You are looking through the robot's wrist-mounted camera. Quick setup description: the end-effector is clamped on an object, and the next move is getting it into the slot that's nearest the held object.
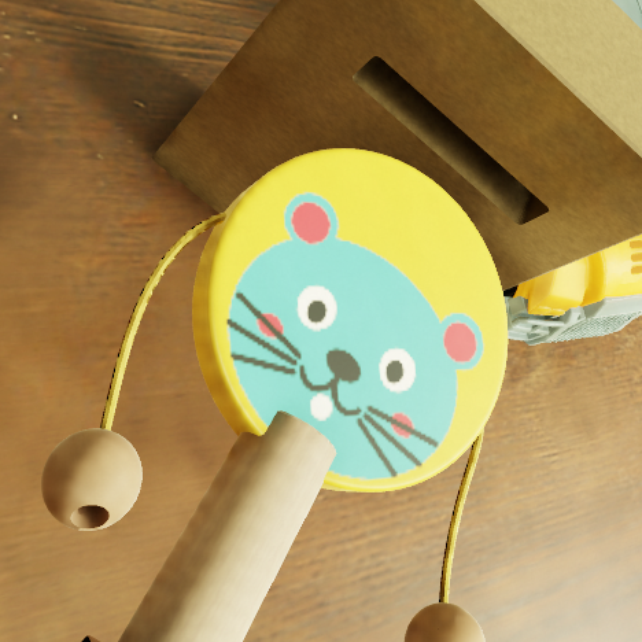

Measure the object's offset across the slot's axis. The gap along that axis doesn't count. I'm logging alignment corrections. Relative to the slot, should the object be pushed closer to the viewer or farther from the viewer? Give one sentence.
It should be pushed farther from the viewer.

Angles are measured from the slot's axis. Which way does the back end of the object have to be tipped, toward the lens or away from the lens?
Toward the lens

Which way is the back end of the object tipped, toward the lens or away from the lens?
Away from the lens
